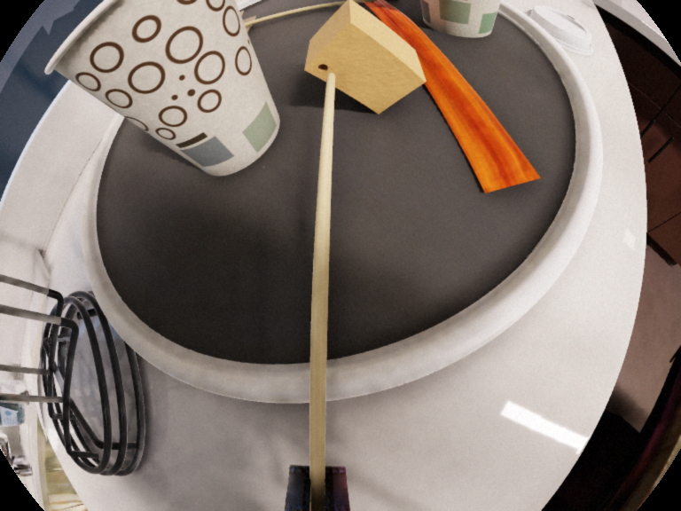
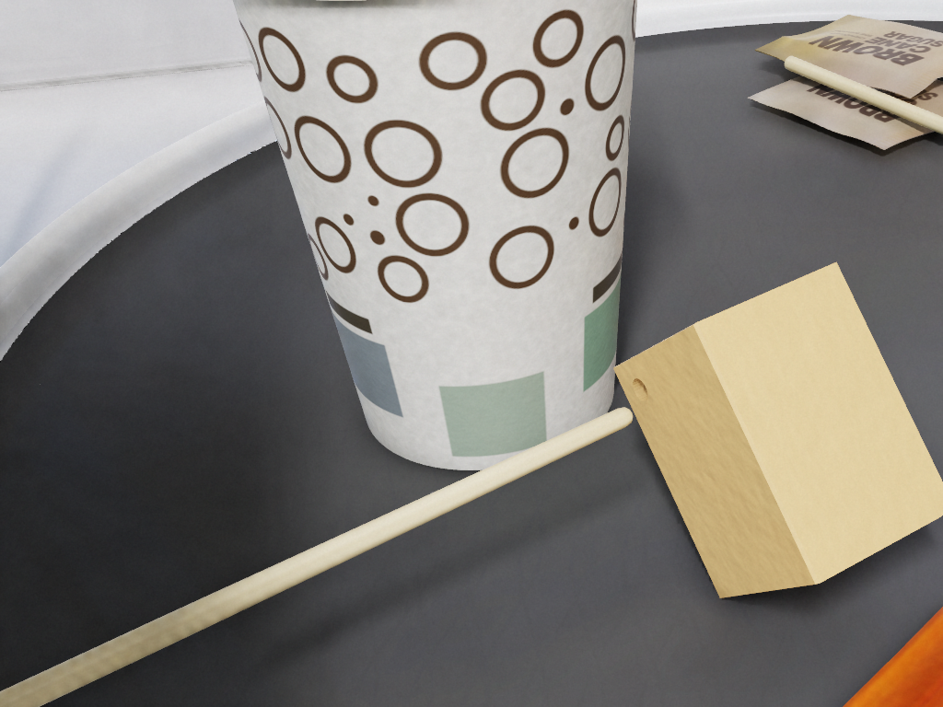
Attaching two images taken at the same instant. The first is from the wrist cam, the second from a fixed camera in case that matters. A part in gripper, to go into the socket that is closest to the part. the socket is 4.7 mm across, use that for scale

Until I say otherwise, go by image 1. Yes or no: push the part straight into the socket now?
No. Move the part 4 mm left. Then guide it straight in.

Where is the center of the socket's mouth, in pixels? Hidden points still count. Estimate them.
[322, 68]

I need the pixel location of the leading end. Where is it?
[331, 74]

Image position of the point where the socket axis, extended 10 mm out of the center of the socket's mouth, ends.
[321, 79]

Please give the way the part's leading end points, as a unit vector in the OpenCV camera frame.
[0.02, -0.97, 0.25]

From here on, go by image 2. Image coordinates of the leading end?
[629, 413]

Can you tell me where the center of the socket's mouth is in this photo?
[640, 390]

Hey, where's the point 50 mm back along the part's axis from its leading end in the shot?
[392, 525]

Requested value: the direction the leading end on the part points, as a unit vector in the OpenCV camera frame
[0.86, -0.37, 0.36]

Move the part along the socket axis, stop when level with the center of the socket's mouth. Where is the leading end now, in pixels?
[653, 403]

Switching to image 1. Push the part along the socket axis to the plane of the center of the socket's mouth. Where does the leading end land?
[331, 68]
